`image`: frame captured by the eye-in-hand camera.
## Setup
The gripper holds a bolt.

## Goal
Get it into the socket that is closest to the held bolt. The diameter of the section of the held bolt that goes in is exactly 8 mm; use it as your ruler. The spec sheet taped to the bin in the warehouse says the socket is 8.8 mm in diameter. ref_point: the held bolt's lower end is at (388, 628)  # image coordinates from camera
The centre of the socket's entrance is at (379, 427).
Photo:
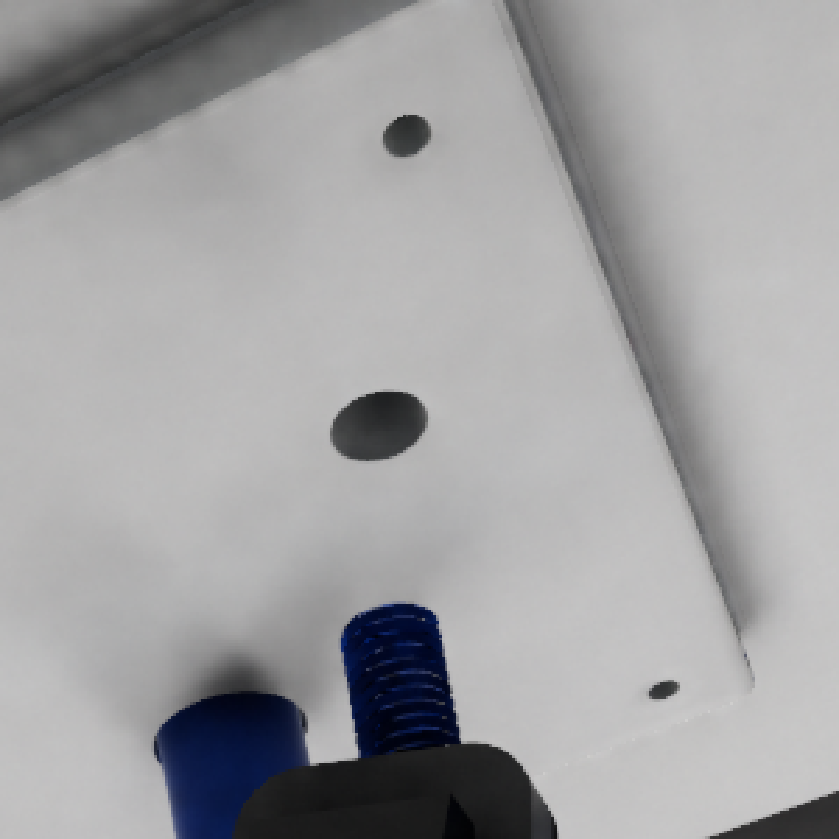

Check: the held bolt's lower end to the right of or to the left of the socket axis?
left
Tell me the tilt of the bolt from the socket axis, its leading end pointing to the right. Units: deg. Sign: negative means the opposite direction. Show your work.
Leading end at (388, 628)
10 mm back along its center line: (407, 734)
If it were straight, that would be at (415, 730)
The difference has a component of 9.0 px to the left
At about 12.89 px/mm, that's 9.0 / 12.89 = 0.7 mm
Its back end leans asin(0.7 / 10) = 4° that way, so its leading end points to the right
Final answer: 4
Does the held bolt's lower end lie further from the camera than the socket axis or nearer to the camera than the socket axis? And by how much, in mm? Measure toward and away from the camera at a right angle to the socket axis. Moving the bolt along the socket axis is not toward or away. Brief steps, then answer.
Leading end at (388, 628), socket at (379, 427)
Gap along the axis ≈ 26.6 mm
Pushed straight in, it lands at (324, 386)
Its miss has a component of 54.0 px nearer to the camera
Scale that way ≈ 7.64 px/mm
Offset = 54.0 / 7.64 = 7.1 mm
Final answer: nearer, 7.1 mm
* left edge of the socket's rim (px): (331, 440)
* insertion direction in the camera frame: [-0.20, -0.84, 0.50]
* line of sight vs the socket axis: 49°
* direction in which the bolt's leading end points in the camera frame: [-0.13, -0.87, 0.48]
